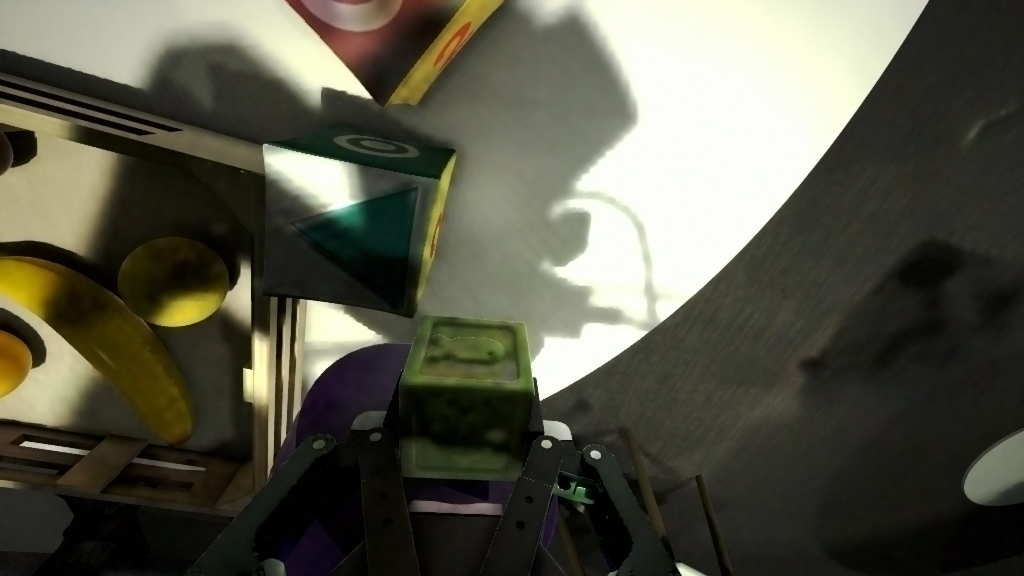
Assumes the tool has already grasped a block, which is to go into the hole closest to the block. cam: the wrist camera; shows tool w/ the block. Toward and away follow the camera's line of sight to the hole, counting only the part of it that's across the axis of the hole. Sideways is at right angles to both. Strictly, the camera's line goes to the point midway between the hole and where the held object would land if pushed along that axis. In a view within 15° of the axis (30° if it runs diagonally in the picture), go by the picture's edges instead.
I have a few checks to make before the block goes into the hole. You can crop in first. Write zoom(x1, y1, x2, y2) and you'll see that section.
zoom(290, 266, 600, 576)
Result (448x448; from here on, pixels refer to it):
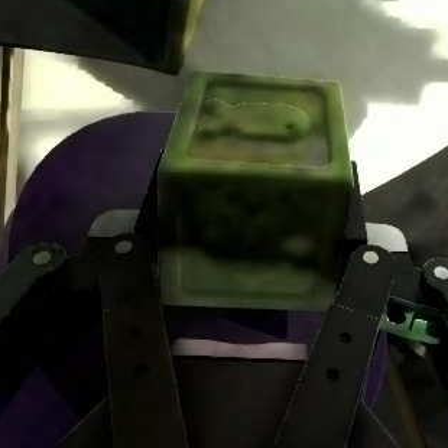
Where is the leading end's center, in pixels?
(253, 242)
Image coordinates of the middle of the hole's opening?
(225, 249)
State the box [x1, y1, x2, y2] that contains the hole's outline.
[138, 171, 288, 341]
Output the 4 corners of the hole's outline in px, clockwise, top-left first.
(173, 171), (288, 220), (286, 341), (138, 289)
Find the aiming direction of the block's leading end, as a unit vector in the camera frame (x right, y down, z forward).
[-0.11, 0.89, 0.44]
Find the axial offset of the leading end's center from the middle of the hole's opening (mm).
15 mm
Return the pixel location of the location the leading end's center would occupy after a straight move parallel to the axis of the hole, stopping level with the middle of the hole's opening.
(233, 268)
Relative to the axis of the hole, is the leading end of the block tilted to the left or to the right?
Right
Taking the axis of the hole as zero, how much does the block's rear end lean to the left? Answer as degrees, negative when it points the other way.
23
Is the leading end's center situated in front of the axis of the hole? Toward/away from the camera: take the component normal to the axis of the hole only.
Yes
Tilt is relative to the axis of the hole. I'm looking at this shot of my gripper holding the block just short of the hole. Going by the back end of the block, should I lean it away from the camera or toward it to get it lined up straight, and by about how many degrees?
Away from the camera, 10°
